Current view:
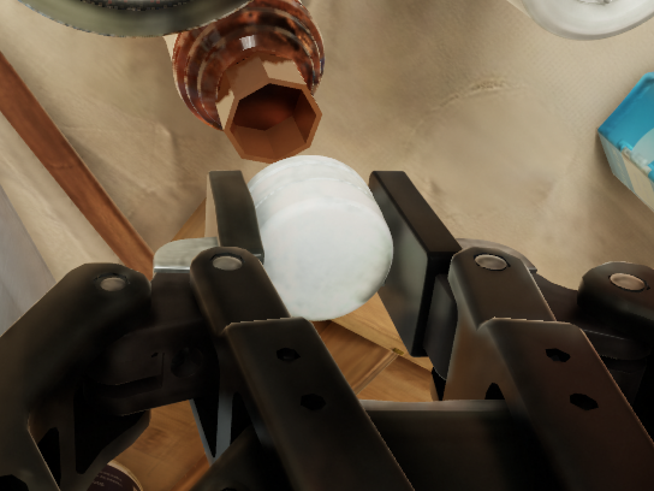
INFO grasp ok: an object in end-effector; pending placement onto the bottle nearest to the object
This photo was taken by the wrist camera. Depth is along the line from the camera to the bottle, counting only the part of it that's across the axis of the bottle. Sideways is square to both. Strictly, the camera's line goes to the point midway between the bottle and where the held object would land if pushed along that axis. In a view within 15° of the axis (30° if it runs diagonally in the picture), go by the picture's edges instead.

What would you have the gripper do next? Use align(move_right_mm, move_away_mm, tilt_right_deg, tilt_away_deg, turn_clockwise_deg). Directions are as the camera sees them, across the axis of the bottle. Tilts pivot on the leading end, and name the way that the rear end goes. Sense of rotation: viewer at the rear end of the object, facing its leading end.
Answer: align(1.7, -4.6, 0, 6, 0)
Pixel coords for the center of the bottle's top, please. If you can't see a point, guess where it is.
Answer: (272, 122)
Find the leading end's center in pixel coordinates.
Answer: (302, 216)
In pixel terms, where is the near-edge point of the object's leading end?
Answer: (279, 158)
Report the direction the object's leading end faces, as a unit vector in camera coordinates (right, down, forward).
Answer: [0.00, -0.43, 0.90]
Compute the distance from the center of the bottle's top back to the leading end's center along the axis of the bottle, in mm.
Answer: 34.5 mm
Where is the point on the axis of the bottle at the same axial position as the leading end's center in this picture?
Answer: (303, 197)
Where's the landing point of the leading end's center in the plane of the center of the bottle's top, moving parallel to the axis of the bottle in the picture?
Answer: (272, 140)
